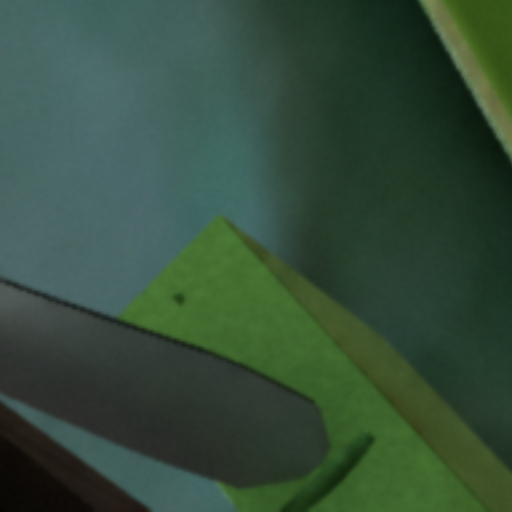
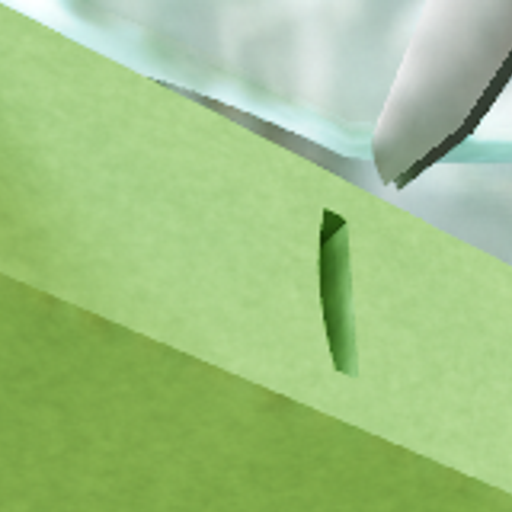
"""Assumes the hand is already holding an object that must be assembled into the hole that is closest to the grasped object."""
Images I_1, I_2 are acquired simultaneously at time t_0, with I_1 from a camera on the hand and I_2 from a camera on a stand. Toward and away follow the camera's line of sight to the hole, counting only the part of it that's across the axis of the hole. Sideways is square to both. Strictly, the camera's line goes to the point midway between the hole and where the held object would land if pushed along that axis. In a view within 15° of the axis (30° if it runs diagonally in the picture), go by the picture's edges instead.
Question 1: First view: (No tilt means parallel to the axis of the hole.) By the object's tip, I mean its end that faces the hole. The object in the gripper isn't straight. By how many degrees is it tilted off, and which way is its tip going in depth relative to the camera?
7.8°, tip away from the camera

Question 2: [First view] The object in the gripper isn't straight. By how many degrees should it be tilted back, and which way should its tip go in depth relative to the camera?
7.8°, tip toward the camera

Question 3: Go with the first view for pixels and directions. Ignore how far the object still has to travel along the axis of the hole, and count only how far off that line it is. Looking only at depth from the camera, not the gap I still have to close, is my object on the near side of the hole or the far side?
It's on the near side.

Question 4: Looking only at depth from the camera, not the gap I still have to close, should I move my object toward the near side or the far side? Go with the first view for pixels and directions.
Toward the far side.

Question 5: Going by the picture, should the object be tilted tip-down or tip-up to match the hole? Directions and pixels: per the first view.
tip-down

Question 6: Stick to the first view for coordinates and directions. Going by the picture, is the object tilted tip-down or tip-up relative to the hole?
tip-up

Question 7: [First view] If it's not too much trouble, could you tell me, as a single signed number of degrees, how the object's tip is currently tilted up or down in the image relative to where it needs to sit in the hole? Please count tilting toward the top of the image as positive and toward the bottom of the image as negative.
+5.3°
